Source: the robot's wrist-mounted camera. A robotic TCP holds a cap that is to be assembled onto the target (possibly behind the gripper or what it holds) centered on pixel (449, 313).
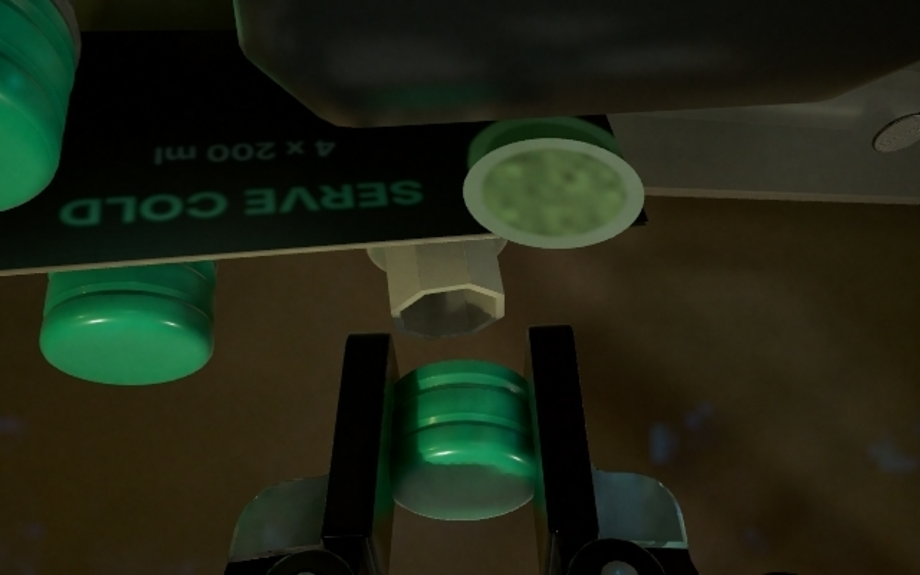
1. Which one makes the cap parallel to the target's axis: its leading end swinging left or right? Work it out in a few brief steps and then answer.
Leading end at (461, 401)
10 mm back along its center line: (462, 453)
If it were straight, that would be at (469, 457)
The difference has a component of 6.5 px left
At about 6.04 px/mm, that's 6.5 / 6.04 = 1.1 mm
Its tail end leans asin(1.1 / 10) = 6° that way, so its leading end points right
Answer: Left
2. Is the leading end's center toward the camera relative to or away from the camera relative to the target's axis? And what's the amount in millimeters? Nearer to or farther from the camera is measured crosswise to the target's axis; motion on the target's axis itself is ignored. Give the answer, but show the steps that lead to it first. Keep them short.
Leading end at (461, 401), target at (449, 313)
Gap along the axis ≈ 12.3 mm
Pushed straight on, it lands at (451, 337)
Its miss has a component of 23.4 px away from the camera
Scale that way ≈ 2.49 px/mm
Offset = 23.4 / 2.49 = 9.4 mm
Answer: Away, 9.4 mm
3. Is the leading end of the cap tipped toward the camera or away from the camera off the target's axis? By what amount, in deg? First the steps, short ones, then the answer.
Leading end at (461, 401)
10 mm back along its center line: (462, 453)
If it were straight, that would be at (469, 457)
The difference has a component of 3.7 px toward the camera
At about 1.69 px/mm, that's 3.7 / 1.69 = 2.2 mm
Its tail end leans asin(2.2 / 10) = 13° that way, so its leading end points away from the camera
Answer: Away, 13°
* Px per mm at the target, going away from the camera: 2.7
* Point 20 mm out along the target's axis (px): (466, 426)
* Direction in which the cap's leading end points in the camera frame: [-0.02, -0.75, 0.66]
